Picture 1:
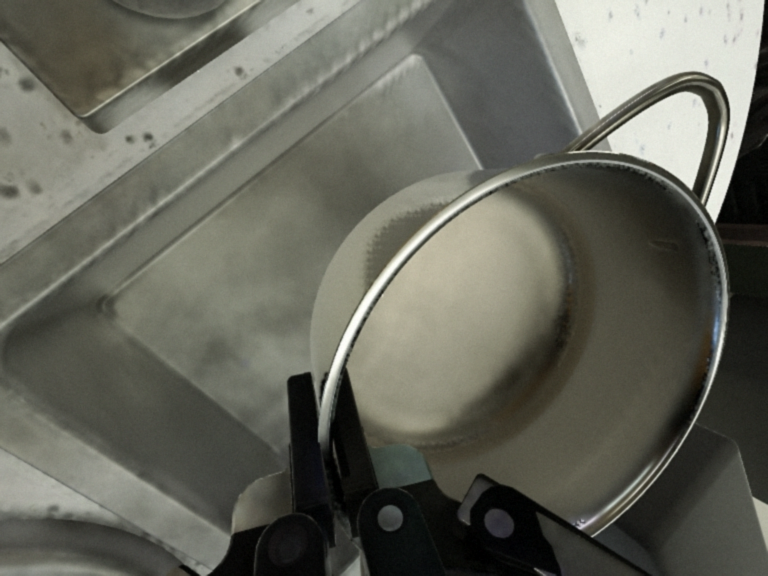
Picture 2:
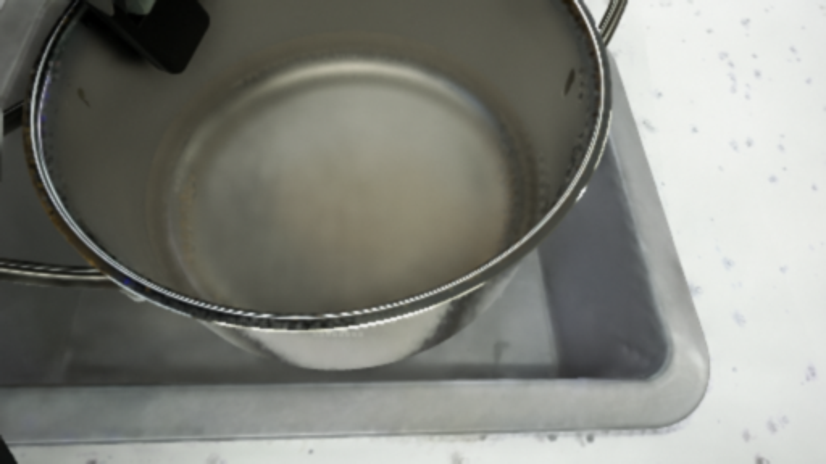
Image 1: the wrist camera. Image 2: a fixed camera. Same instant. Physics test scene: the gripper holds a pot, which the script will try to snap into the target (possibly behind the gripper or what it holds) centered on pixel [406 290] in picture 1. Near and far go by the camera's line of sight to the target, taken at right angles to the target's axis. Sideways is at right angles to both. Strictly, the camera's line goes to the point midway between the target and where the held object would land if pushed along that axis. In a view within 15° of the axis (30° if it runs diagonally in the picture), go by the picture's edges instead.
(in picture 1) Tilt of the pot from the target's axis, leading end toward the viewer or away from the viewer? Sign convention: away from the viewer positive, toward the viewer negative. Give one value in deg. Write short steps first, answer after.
Leading end at x=450, y=319
50 mm back along its center line: x=528, y=380
If it were straight, that would be at x=543, y=361
The difference has a component of 4.5 px toward the viewer
At about 2.35 px/mm, that's 4.5 / 2.35 = 1.9 mm
Its tail end leans asin(1.9 / 50) = 2° that way, so its leading end points away from the viewer
Answer: 2

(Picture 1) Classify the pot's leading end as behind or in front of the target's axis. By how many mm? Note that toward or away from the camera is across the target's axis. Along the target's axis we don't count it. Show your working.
Picture 1: leading end at x=450, y=319, target at x=406, y=290
Picture 2: leading end at x=350, y=195, target at x=334, y=162
Let g be the gap along the axis, d the offset away from picture 1's camera, and s the offset downward in picture 1
s ≈ 3.3 mm
In picture 1 it looks 21.3 mm out along the axis: 0.49 g + 0.87 d - 0.02 s = 21.3
In picture 2 it looks -10.5 mm out along the axis: 0.59 g - 0.72 d - 0.35 s = -10.5
Solving: g = 8.4 mm, d = 19.8 mm
Answer: 19.8 mm behind

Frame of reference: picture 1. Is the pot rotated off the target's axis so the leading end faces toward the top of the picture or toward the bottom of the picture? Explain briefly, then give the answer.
Leading end at x=450, y=319
50 mm back along its center line: x=528, y=380
If it were straight, that would be at x=543, y=361
The difference has a component of 23.3 px toward the bottom of the picture
At about 3.34 px/mm, that's 23.3 / 3.34 = 7.0 mm
Its tail end leans asin(7.0 / 50) = 8° that way, so its leading end points toward the top of the picture
Answer: up
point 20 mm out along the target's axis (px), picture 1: x=431, y=301
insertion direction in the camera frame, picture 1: [-0.40, -0.18, 0.90]
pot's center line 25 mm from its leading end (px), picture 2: x=342, y=149
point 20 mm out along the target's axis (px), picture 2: x=336, y=125
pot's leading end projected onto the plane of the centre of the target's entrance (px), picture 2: x=349, y=208
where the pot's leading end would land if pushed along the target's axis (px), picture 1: x=440, y=314
